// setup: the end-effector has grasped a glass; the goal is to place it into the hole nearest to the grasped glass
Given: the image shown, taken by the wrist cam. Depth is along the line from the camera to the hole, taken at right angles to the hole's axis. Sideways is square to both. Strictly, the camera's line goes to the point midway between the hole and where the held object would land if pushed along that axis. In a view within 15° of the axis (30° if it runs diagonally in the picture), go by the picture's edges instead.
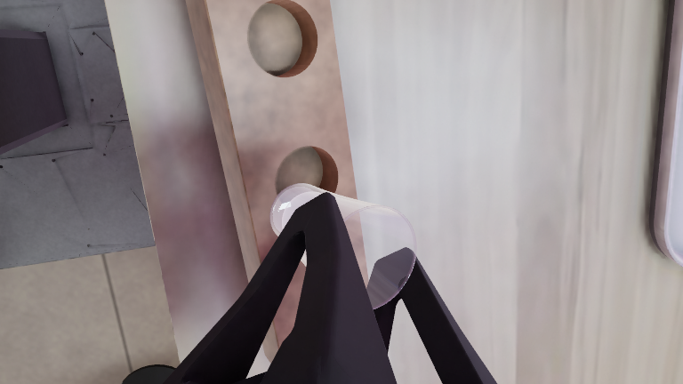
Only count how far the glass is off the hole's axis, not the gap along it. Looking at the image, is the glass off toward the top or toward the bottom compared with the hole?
It's off toward the bottom of the image.
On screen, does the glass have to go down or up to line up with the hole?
Up
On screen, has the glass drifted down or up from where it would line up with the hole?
Down
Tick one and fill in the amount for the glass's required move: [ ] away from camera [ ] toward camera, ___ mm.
Away from camera, 2.8 mm
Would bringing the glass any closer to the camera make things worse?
Yes
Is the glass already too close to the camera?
Yes
